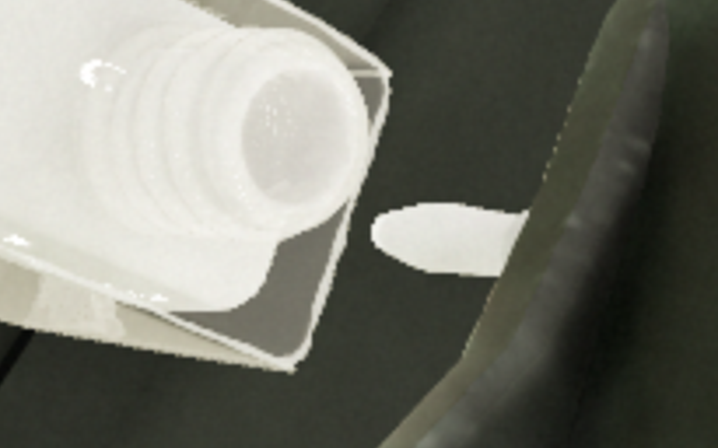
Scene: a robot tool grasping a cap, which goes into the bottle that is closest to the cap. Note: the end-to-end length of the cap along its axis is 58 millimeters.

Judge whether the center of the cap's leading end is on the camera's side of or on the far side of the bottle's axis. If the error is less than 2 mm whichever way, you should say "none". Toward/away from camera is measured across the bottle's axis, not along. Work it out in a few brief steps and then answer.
Leading end at [388, 231], bottle at [298, 137]
Gap along the axis ≈ 3.1 mm
Pushed straight in, it lands at [353, 228]
Its miss has a component of 62.4 px away from the camera
Scale that way ≈ 14.35 px/mm
Offset = 62.4 / 14.35 = 4.3 mm
=> far side
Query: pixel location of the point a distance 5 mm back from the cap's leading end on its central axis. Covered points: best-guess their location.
[446, 238]
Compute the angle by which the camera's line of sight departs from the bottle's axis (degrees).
38°
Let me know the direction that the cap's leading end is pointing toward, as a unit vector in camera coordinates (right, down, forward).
[-0.71, 0.02, 0.70]
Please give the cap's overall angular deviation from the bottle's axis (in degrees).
2°
